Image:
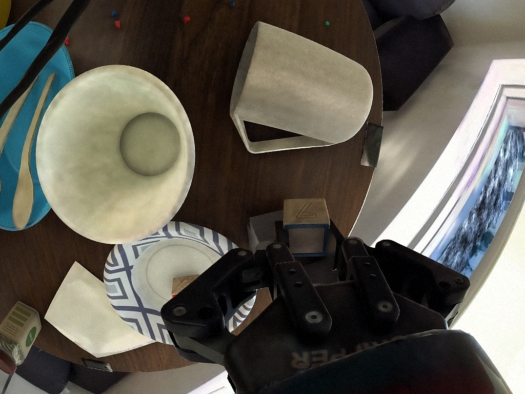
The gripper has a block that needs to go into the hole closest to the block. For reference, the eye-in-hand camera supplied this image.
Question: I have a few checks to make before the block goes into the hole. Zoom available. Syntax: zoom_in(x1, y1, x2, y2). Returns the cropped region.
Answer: zoom_in(250, 180, 360, 290)
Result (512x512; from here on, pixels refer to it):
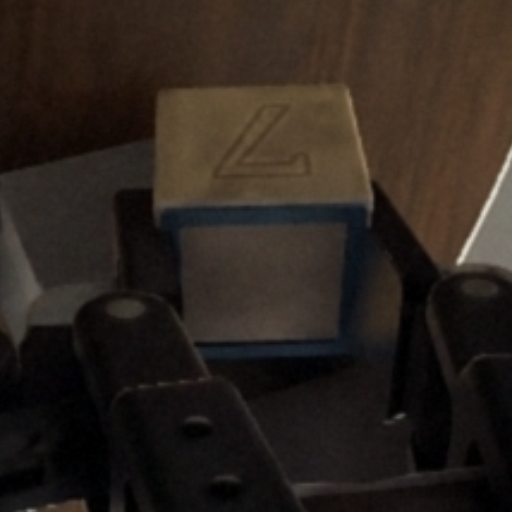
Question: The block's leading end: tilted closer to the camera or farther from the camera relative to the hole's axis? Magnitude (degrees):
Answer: Closer, 1°
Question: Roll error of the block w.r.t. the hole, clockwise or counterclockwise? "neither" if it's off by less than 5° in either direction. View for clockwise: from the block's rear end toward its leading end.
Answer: Clockwise
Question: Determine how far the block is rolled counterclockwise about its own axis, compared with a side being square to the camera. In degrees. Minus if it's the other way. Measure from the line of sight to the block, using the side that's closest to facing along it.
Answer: 5
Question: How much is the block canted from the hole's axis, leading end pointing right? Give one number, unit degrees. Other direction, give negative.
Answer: 0
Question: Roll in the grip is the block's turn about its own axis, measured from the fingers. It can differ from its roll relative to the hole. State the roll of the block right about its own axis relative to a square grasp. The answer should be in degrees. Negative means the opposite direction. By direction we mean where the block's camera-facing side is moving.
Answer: -6
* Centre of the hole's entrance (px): (234, 323)
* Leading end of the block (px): (255, 293)
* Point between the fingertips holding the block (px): (243, 235)
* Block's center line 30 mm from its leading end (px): (260, 140)
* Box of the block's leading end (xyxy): [160, 231, 359, 363]
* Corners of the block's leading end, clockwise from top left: (162, 236), (337, 231), (359, 358), (160, 363)
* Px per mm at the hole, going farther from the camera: 4.3
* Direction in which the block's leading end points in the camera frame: [0.08, 0.85, 0.52]
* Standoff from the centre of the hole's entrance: 7.1 mm
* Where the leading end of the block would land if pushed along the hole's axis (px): (253, 324)
